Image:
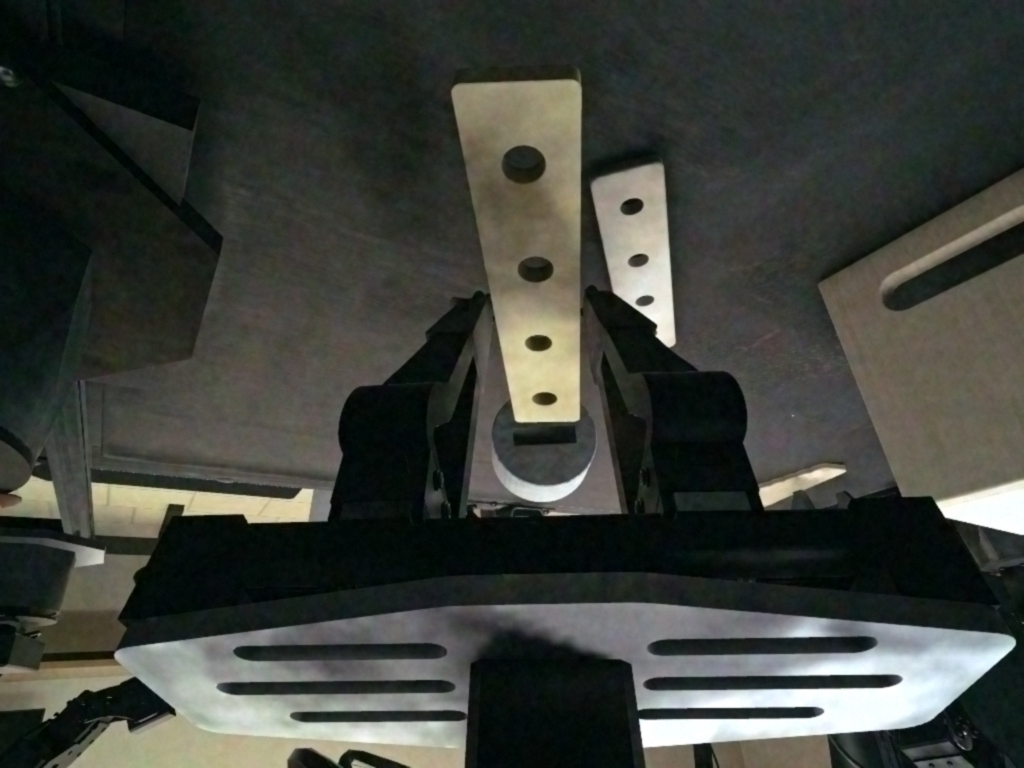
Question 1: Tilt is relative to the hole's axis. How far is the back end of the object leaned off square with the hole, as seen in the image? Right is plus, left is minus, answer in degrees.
-8°
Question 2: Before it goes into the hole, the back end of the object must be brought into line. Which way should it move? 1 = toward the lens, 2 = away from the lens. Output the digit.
1
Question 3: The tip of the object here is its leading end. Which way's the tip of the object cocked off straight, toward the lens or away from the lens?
Toward
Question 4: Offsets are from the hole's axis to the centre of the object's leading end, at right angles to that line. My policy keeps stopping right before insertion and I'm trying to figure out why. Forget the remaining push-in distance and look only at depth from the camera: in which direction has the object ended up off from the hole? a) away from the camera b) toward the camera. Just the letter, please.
b
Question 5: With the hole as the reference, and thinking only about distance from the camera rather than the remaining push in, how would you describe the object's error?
Closer to the camera than the target
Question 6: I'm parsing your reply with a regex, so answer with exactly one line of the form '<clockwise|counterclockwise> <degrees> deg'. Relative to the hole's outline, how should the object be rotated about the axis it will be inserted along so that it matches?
counterclockwise 4 deg
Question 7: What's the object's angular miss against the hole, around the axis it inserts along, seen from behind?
4 degrees clockwise
